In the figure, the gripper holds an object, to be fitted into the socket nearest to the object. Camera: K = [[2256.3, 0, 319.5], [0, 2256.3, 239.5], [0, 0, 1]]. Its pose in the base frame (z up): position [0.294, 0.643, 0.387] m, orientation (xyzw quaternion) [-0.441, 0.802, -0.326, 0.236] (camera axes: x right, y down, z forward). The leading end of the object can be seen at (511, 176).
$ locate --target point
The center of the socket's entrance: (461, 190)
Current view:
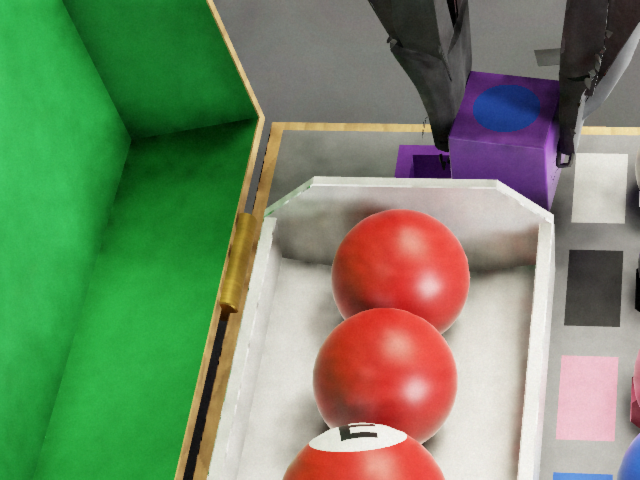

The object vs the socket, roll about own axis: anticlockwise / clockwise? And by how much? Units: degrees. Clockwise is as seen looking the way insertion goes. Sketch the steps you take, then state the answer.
Across its leading end, its midline runs from (464, 171) to (558, 182)
Matched to the socket, that would run from (463, 175) to (559, 177)
So it's rolled about 7° clockwise
=> clockwise, 7°
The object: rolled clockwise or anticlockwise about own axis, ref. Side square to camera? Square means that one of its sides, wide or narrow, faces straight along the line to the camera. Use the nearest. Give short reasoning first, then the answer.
Across its leading end, its midline runs from (464, 171) to (558, 182)
Square to the camera, that would run from (462, 179) to (559, 173)
So it's rolled about 15° clockwise
=> clockwise
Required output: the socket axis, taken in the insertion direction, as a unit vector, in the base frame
[0.00, 0.00, -1.00]
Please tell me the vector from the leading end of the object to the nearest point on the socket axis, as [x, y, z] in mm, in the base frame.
[8.4, 8.5, 0.0]
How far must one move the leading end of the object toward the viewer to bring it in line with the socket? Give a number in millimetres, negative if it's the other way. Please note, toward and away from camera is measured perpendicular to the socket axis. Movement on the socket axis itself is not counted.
-2.8
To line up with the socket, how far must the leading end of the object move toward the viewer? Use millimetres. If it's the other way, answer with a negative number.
-2.8
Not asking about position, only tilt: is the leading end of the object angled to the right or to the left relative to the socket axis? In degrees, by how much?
right, 1°
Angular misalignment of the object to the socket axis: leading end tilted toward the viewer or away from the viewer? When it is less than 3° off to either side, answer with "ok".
away
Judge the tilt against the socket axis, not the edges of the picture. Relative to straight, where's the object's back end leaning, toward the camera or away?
It's leaning toward the camera.
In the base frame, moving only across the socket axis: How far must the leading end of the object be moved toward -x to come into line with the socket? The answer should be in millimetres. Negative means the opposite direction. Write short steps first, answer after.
Move to the right ≈ -11.6 mm, along [-0.52, -0.86, 0.00]
Move away from the viewer ≈ 2.8 mm, along [0.86, -0.52, 0.00]
x: -11.6 × -0.52 + 2.8 × 0.86 = 8.4 mm
=> -8.4
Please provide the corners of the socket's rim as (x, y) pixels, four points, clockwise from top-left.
(413, 153), (520, 156), (511, 229), (400, 225)
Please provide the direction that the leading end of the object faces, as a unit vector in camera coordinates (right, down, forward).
[0.11, 0.67, 0.73]
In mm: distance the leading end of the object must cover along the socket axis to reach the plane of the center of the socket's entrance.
6.0 mm
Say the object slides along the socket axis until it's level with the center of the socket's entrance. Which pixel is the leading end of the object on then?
(511, 196)
